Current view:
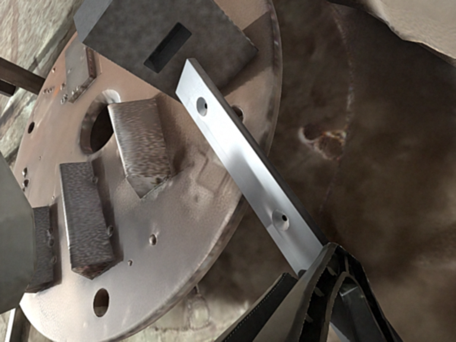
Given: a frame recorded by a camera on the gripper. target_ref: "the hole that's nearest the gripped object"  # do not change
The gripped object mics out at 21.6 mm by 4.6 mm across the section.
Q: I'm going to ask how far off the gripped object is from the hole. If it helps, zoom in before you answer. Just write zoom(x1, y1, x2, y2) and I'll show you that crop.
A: zoom(80, 0, 310, 230)
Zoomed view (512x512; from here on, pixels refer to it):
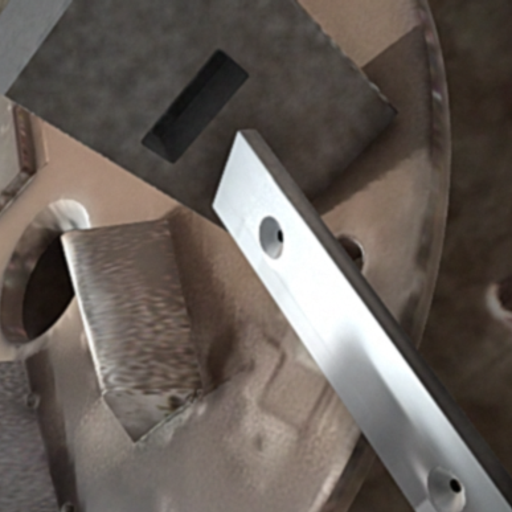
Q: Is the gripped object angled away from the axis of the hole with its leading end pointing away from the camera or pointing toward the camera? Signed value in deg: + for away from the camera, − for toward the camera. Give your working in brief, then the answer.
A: Leading end at (232, 168)
50 mm back along its center line: (353, 341)
If it were straight, that would be at (320, 322)
The difference has a component of 39.9 px away from the camera
At about 3.21 px/mm, that's 39.9 / 3.21 = 12.4 mm
Its rear end leans asin(12.4 / 50) = 14° that way, so its leading end points toward the camera
Answer: -14
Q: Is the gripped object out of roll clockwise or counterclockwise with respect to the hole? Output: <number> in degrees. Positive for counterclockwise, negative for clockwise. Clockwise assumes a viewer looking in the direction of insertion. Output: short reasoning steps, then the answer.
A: Across its leading end, its midline runs from (223, 169) to (241, 167)
Matched to the hole, that would run from (226, 165) to (238, 172)
So it's rolled about 30° counterclockwise
Answer: 30
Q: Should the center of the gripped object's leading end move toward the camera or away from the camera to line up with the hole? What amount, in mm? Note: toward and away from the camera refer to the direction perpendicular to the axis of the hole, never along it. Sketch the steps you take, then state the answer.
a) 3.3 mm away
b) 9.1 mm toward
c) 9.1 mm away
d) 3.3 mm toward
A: Leading end at (232, 168), hole at (194, 109)
Gap along the axis ≈ 12.4 mm
Pushed straight in, it lands at (215, 138)
Its miss has a component of 36.0 px away from the camera
Scale that way ≈ 3.97 px/mm
Offset = 36.0 / 3.97 = 9.1 mm
Answer: b
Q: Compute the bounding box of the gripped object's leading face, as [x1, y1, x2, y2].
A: [211, 127, 255, 206]
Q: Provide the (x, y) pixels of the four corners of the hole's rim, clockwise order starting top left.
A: (218, 46), (250, 75), (173, 165), (139, 142)
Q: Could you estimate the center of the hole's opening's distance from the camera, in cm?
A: 17.0 cm
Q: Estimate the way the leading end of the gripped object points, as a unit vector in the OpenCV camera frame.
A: [-0.52, -0.78, 0.34]
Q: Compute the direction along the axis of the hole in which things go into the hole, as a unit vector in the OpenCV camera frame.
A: [-0.40, -0.73, 0.56]
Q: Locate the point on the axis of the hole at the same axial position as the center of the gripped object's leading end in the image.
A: (211, 139)
